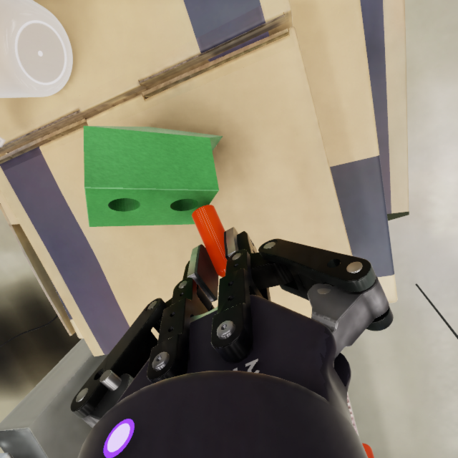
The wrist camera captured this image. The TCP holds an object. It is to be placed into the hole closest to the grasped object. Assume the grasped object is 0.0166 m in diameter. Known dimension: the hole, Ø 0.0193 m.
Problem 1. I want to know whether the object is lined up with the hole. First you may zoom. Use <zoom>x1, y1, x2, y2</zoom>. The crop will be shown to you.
<zoom>160, 170, 280, 290</zoom>
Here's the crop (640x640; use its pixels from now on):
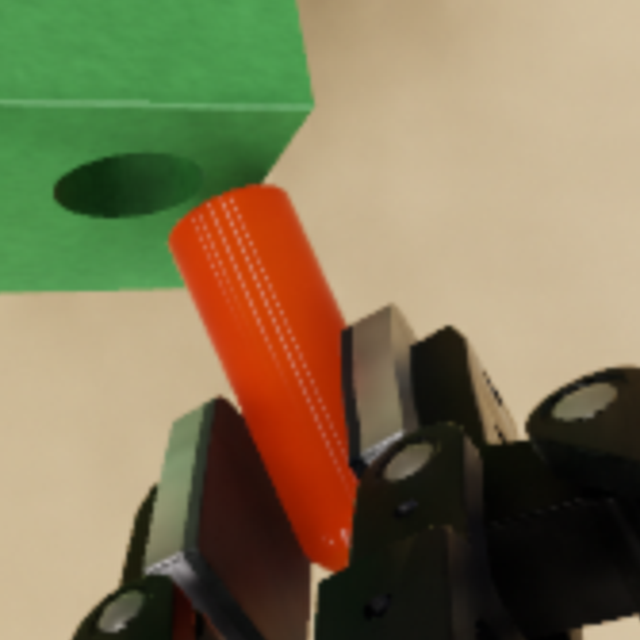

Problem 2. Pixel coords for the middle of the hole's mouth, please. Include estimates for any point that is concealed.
[129, 186]

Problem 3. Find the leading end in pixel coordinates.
[227, 218]

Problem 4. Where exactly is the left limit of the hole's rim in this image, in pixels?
[53, 197]

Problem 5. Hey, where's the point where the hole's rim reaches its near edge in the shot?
[123, 154]

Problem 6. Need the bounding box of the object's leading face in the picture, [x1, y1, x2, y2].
[166, 182, 287, 253]

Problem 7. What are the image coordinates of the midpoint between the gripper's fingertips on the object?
[321, 417]

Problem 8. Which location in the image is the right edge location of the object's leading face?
[288, 195]

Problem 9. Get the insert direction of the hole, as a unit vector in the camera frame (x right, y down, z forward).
[-0.17, -0.93, 0.32]

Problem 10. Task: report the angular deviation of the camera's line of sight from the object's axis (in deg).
67

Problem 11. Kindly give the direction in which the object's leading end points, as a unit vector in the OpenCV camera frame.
[-0.40, -0.86, 0.31]

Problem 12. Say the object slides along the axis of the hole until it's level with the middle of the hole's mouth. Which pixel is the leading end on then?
[221, 175]

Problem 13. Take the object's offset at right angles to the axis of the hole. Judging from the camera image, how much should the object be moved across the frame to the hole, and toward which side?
11.7 mm toward the left

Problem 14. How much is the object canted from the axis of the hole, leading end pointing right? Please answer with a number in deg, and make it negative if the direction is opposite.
-14

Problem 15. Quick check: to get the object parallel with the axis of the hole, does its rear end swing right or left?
left
